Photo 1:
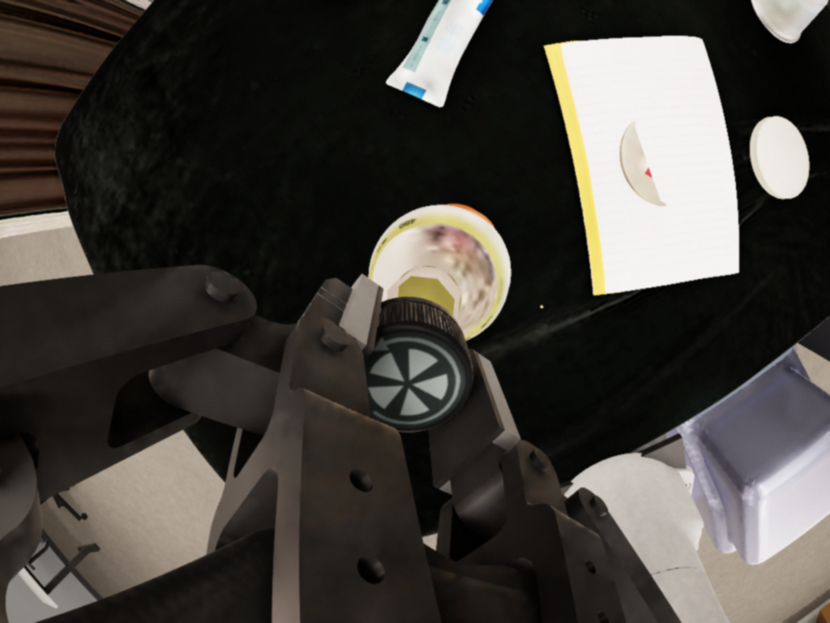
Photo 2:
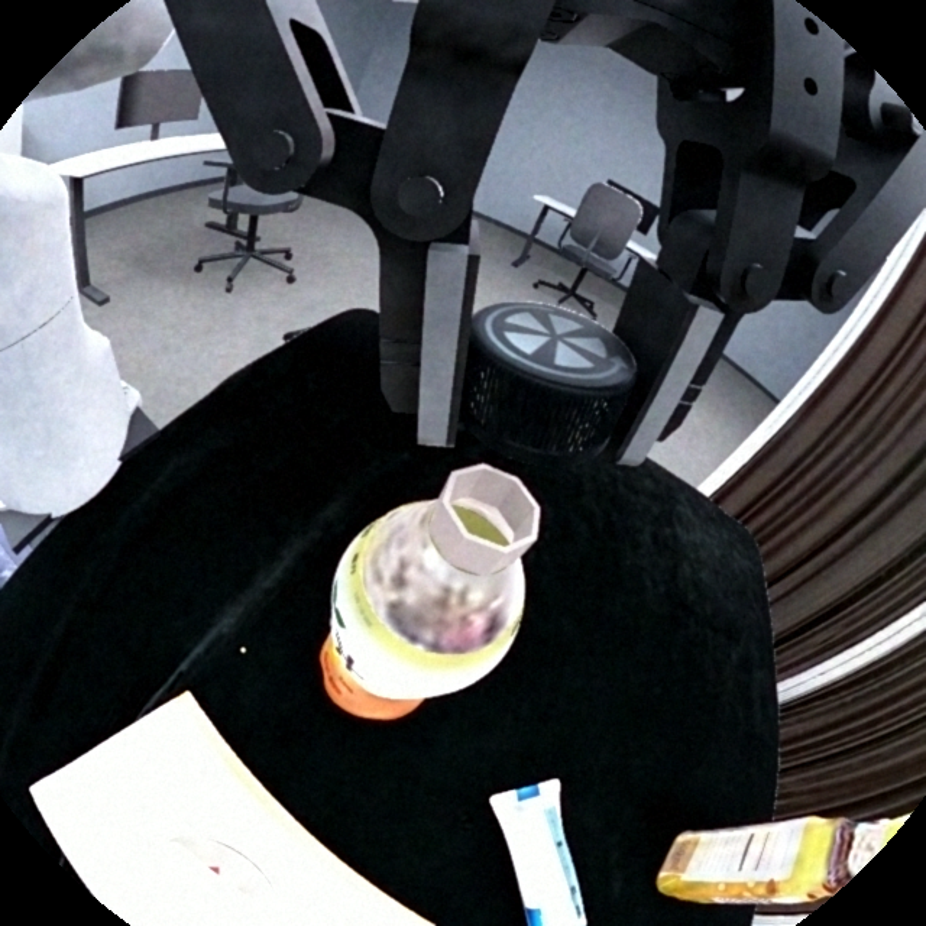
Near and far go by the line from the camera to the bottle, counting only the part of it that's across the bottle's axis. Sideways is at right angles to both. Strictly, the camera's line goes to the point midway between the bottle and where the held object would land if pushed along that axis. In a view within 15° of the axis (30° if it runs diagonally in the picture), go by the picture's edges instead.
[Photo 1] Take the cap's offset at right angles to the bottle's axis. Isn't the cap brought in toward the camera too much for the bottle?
No
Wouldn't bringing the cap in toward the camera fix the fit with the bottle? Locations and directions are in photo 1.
Yes
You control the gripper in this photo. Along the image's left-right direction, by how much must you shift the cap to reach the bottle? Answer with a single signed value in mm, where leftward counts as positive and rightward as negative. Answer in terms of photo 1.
+2.1 mm
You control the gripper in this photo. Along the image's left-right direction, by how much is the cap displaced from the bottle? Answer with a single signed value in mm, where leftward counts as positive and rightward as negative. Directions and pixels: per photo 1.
-2.1 mm
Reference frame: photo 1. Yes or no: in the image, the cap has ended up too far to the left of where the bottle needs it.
No
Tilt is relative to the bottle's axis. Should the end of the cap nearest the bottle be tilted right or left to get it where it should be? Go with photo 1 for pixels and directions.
right
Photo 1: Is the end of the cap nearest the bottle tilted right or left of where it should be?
left
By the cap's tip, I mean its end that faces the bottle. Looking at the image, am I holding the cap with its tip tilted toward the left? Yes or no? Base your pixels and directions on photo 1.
Yes
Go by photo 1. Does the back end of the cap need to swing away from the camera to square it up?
No
